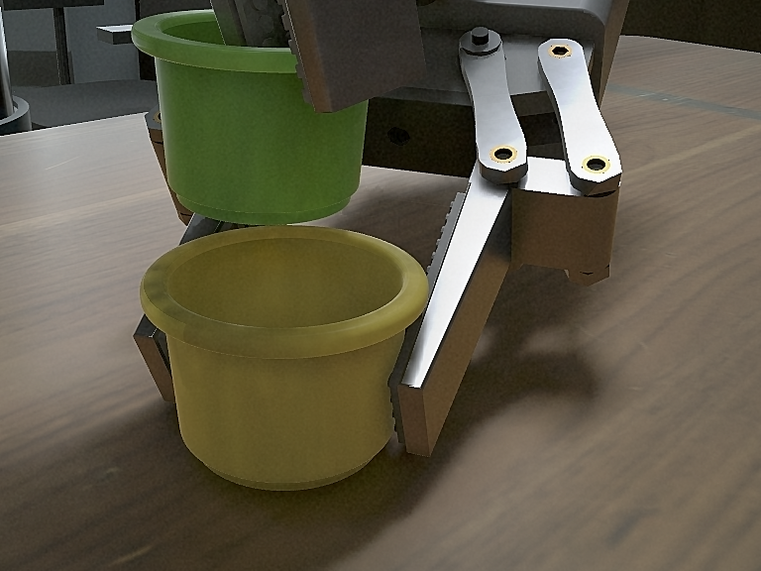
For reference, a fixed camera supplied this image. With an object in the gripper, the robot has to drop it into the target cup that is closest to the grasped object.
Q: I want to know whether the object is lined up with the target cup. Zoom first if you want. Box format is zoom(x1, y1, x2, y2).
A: zoom(30, 30, 430, 430)
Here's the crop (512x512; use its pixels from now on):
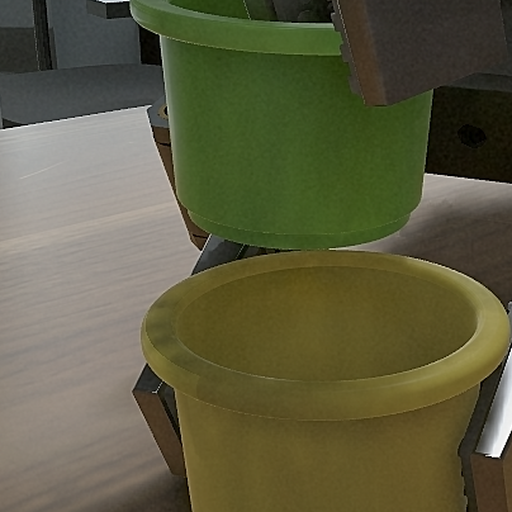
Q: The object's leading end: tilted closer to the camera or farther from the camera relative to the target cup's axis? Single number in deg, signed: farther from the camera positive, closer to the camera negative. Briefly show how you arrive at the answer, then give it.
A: If it were straight, the object would be seen about 72° from end-on
It's seen about 71° from end-on
Its top leans 72 - 71 = 1° closer to the camera, so its leading end points farther from the camera
Answer: 1
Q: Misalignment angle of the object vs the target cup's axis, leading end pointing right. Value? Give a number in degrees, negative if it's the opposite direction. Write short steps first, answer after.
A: Leading end at (300, 210)
20 mm back along its center line: (300, 90)
If it were straight, that would be at (298, 89)
The difference has a component of 2.5 px right
At about 6.4 px/mm, that's 2.5 / 6.4 = 0.4 mm
Its top leans asin(0.4 / 20) = 1° that way, so its leading end points left
Answer: -1
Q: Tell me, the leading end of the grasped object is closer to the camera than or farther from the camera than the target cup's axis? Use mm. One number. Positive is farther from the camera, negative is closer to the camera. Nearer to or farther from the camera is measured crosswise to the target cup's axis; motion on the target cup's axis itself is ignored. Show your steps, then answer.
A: Leading end at (300, 210), target cup at (327, 311)
Gap along the axis ≈ 8.5 mm
Pushed straight in, it lands at (301, 259)
Its miss has a component of 52.8 px farther from the camera
Scale that way ≈ 2.34 px/mm
Offset = 52.8 / 2.34 = 22.6 mm
Answer: 22.6
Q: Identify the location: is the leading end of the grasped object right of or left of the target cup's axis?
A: Left
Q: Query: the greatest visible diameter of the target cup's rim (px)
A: 301
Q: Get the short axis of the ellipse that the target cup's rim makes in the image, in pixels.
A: 119
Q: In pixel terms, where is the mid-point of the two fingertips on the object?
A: (387, 62)
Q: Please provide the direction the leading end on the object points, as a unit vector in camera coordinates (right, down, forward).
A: [-0.06, 0.91, 0.42]
